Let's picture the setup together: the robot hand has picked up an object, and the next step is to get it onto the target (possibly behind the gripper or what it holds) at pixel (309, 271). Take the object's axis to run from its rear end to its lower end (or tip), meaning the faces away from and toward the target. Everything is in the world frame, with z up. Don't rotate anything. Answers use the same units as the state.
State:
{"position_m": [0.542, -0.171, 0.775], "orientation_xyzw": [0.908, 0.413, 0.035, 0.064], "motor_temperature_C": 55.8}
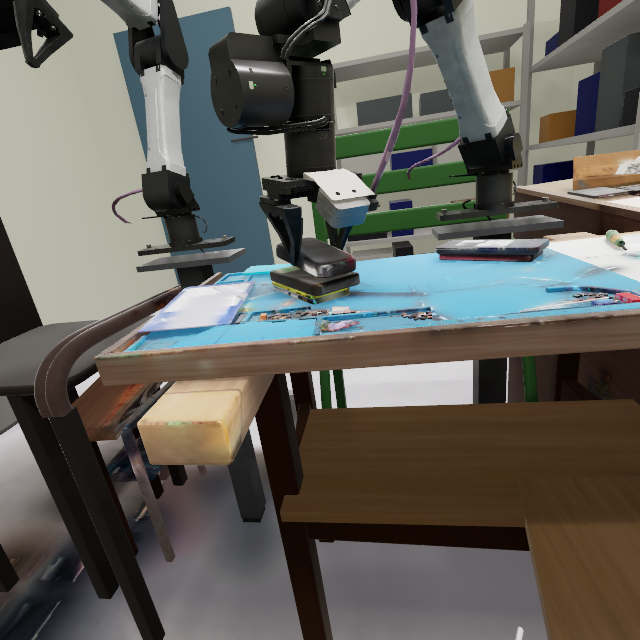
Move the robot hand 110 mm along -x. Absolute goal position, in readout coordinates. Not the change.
[0.432, -0.171, 0.775]
